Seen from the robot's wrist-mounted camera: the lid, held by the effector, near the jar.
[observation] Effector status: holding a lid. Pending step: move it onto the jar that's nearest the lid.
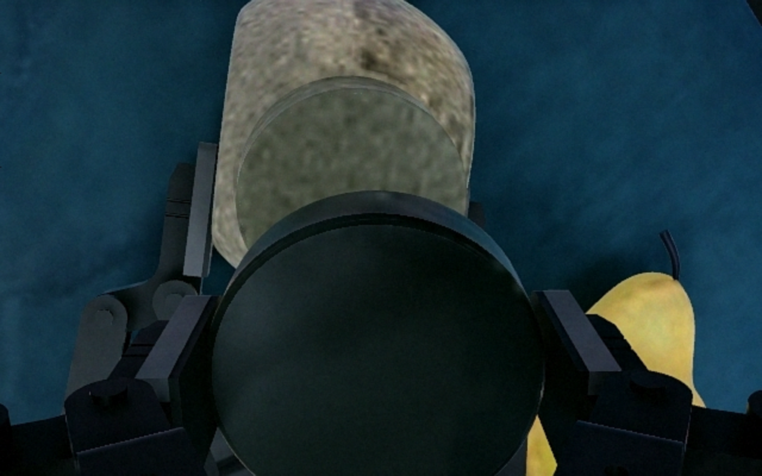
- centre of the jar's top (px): (353,205)
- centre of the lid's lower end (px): (375,336)
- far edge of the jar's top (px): (380,306)
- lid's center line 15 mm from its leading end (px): (375,372)
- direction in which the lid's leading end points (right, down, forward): [-0.01, -0.31, 0.95]
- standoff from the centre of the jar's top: 3.71 cm
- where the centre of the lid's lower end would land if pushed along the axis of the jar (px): (356,262)
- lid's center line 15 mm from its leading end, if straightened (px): (385,377)

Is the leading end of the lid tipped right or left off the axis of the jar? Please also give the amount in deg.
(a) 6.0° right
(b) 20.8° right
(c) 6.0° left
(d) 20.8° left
a

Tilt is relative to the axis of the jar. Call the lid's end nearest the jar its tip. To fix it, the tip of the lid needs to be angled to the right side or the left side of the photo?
It needs to be angled to the left side.

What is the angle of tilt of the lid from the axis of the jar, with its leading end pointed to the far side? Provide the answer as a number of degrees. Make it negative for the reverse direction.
+5.0

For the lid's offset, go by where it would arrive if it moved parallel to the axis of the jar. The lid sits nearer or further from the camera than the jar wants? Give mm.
Further, 14.3 mm.

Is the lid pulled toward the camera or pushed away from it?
pushed
